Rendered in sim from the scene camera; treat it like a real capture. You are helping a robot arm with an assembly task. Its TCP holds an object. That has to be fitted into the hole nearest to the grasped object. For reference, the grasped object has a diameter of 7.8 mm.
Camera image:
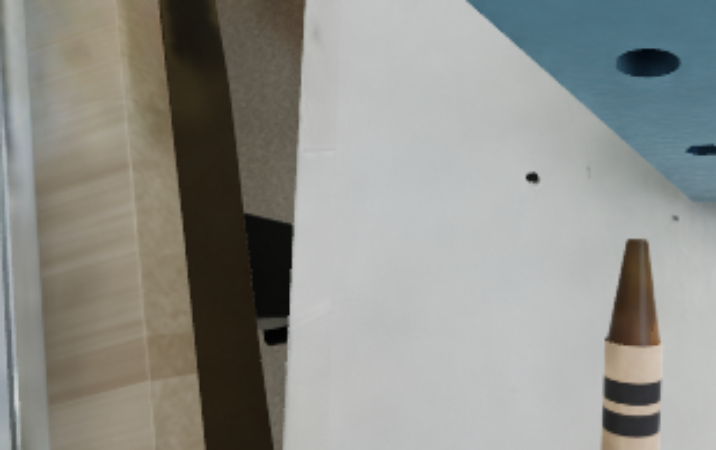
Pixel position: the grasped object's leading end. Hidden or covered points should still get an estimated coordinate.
(637, 239)

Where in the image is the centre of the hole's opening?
(647, 63)

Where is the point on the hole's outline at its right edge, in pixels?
(680, 63)

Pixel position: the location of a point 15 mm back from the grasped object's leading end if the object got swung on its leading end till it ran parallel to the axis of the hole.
(633, 352)

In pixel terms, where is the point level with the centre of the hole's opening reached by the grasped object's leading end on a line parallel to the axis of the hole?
(644, 57)

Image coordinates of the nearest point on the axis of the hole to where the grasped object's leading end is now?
(640, 241)

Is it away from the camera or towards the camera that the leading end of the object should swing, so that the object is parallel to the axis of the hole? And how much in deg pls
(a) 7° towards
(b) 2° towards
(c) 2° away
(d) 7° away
d

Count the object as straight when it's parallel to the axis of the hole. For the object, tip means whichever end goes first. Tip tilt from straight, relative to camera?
7° toward the camera.

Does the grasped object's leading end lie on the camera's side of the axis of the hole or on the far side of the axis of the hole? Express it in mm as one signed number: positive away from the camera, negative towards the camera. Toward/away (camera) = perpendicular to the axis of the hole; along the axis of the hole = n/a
-2.2

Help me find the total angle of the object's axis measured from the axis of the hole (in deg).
7
